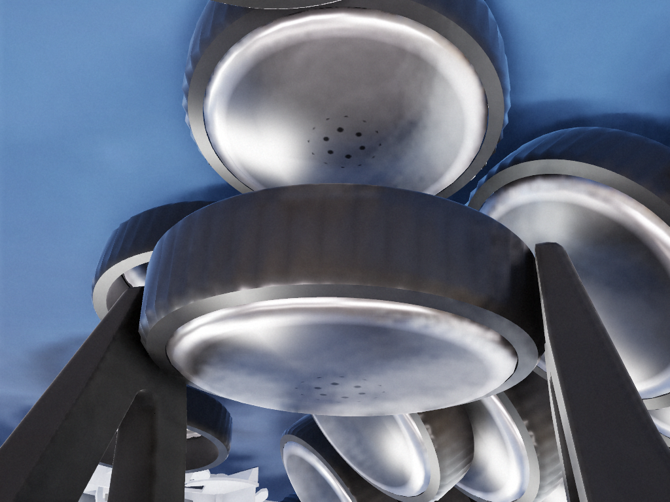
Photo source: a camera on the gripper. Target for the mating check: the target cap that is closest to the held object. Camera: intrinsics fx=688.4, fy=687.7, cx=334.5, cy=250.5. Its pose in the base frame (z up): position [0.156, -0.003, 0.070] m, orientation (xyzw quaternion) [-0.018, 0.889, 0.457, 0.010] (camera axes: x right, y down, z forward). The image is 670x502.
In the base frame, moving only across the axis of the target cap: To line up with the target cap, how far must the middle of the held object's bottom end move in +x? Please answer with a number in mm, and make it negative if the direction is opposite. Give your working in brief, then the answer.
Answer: Move right ≈ -0.6 mm, along [-1.00, -0.01, 0.00]
Move away from the camera ≈ -2.5 mm, along [-0.01, 1.00, 0.00]
x: -0.6 × -1.0 + -2.5 × -0.01 = 0.6 mm
So: 0.6
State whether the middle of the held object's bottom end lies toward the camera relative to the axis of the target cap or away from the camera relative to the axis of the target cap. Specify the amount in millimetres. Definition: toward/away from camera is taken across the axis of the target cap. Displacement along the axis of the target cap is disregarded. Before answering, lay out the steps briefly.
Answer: Leading end at x=343, y=285, target cap at x=344, y=143
Gap along the axis ≈ 27.3 mm
Pushed straight on, it lands at x=347, y=154
Its miss has a component of 10.2 px away from the camera
Scale that way ≈ 4.06 px/mm
Offset = 10.2 / 4.06 = 2.5 mm
So: away, 2.5 mm
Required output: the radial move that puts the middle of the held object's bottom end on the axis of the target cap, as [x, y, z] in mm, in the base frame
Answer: [0.6, -2.5, 0.0]
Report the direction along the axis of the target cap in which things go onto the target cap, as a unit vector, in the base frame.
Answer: [0.00, 0.00, -1.00]
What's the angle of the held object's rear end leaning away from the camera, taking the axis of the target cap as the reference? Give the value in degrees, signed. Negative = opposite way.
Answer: 8
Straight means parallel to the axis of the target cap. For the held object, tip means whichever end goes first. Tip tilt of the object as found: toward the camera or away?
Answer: As found, the tip is tilted 8° toward the camera.
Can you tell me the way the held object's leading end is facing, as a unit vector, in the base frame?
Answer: [0.00, -0.14, -0.99]
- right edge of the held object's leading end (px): x=532, y=291
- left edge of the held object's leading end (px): x=155, y=279
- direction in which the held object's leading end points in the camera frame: [0.03, -0.88, 0.47]
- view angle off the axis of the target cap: 45°
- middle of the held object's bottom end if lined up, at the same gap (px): x=339, y=276
